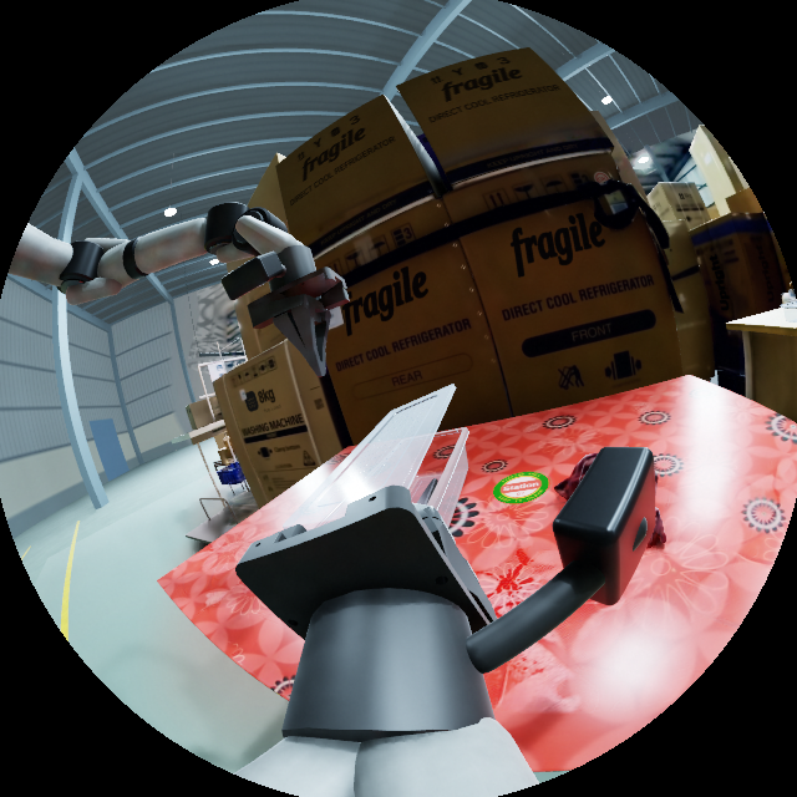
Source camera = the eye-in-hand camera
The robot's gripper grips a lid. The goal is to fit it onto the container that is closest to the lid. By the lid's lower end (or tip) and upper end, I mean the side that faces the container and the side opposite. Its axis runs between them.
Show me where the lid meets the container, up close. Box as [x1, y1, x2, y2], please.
[240, 350, 560, 670]
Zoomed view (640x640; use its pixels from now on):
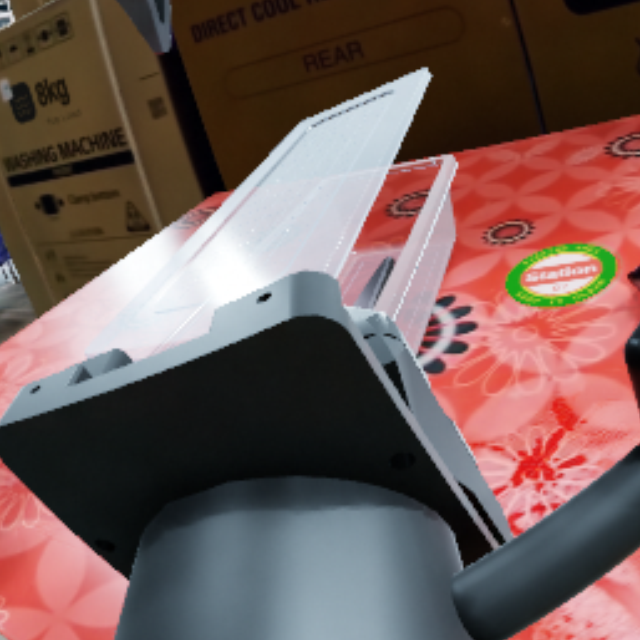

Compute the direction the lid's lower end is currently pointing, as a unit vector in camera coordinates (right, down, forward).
[0.47, 0.87, 0.14]

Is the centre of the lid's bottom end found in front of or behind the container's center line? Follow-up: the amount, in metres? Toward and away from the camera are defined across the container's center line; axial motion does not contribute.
Unclear from this view: somewhere between 0.0040 m in front and 0.0120 m behind. I'd look again from closer, or from another side.

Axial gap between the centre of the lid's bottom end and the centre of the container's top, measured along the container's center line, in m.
0.0408 m

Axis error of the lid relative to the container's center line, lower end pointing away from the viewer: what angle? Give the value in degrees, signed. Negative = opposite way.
0

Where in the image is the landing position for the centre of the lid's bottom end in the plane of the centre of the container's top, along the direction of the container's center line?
(326, 248)

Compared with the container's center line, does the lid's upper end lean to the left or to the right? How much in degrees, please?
left, 11 deg

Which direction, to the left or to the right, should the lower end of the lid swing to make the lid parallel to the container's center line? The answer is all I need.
left

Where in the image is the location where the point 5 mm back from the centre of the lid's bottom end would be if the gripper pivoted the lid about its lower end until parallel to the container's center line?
(302, 177)

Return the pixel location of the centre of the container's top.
(327, 249)

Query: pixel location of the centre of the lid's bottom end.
(305, 185)
